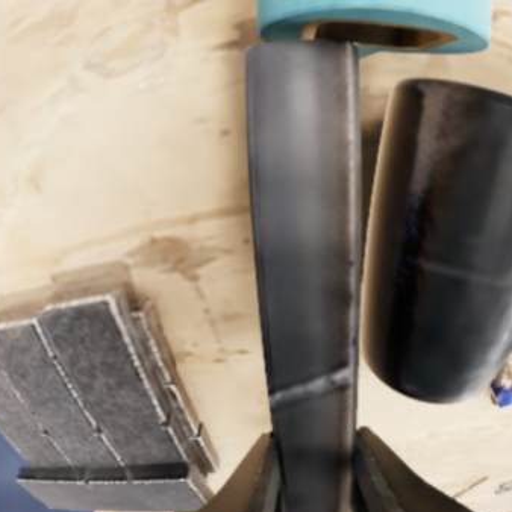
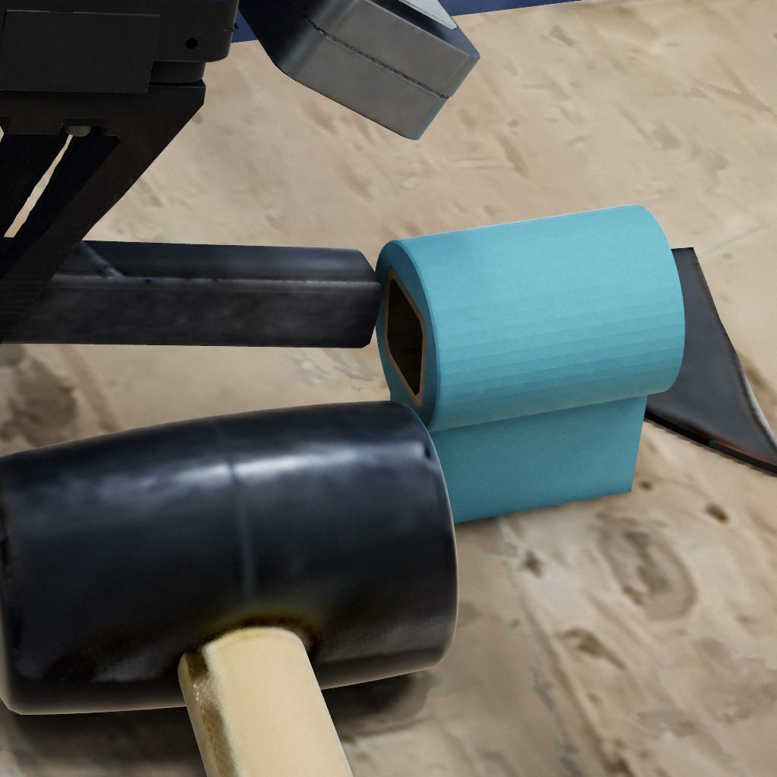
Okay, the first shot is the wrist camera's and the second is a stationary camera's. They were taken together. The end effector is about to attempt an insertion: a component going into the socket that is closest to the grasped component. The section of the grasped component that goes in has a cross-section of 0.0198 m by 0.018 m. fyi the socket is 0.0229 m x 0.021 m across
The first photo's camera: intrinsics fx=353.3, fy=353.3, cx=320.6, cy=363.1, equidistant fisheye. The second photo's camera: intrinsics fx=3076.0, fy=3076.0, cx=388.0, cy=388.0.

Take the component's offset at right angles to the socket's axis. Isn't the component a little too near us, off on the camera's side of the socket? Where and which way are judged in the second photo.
No

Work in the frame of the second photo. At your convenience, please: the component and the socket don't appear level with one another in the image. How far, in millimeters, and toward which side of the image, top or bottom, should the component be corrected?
Toward the bottom, 10.2 mm

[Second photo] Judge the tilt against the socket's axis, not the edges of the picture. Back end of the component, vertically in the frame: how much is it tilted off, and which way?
9°, up

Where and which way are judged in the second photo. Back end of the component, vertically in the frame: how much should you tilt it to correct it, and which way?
9°, down

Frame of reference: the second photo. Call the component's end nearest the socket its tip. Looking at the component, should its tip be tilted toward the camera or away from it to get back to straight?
toward
